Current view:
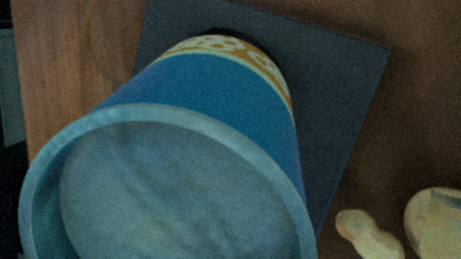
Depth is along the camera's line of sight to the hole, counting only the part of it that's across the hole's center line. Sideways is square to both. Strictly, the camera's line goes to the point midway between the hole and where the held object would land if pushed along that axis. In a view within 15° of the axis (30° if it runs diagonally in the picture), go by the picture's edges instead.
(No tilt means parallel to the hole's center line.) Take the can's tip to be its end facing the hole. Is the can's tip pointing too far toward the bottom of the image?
No

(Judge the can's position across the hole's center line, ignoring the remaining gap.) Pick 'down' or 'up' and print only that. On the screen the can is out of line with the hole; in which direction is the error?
down

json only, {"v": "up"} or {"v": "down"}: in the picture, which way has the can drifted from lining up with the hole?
{"v": "down"}

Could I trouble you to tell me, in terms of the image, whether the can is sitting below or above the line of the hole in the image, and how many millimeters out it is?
Below, 2 mm

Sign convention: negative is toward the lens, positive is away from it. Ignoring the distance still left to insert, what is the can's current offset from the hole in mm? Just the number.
-1

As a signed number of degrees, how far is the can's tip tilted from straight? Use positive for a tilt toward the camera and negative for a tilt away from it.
-9.2°
